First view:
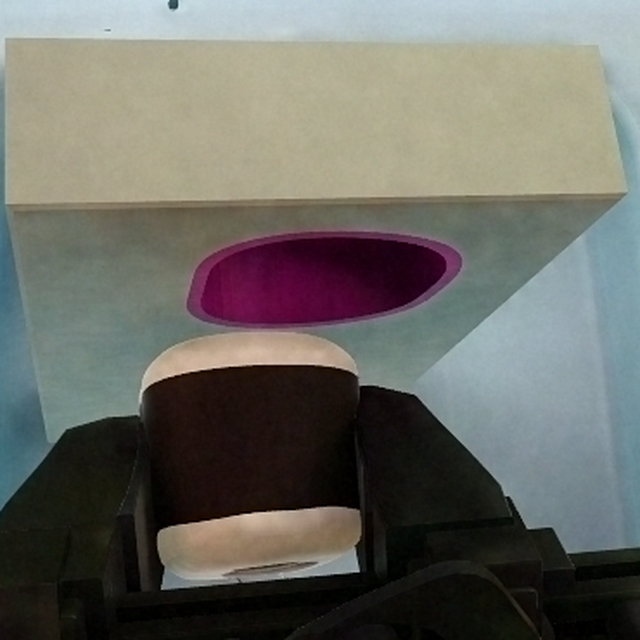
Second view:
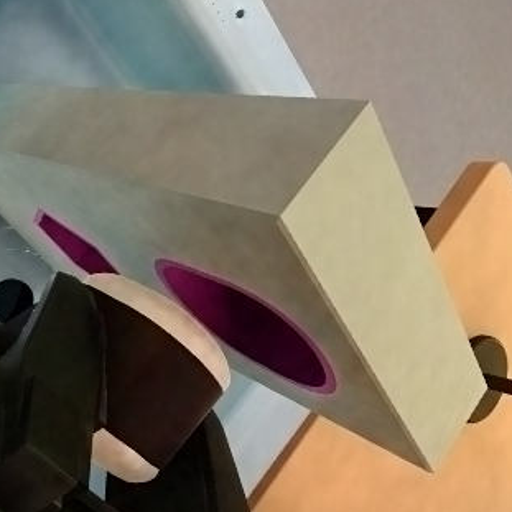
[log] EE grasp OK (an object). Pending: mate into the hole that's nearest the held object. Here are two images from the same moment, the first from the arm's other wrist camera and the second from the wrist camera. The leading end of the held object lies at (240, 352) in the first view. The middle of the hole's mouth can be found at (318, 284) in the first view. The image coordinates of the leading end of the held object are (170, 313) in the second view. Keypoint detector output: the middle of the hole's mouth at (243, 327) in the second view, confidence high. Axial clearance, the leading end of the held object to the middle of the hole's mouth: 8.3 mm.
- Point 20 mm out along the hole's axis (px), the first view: (331, 409)
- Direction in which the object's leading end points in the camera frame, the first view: [-0.11, -0.93, 0.34]
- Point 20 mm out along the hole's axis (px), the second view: (188, 399)
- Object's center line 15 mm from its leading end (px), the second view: (127, 368)
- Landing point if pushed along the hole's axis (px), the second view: (193, 284)
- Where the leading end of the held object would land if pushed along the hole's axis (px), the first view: (236, 302)
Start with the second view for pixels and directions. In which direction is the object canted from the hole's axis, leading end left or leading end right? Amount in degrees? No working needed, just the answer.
1 degree left
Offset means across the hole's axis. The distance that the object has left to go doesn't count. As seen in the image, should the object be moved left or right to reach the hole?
Right
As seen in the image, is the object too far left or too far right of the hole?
Too far left
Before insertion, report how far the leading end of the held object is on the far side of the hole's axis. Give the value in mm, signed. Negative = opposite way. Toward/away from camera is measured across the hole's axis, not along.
-2.7
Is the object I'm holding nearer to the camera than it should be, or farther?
It's nearer than it should be.
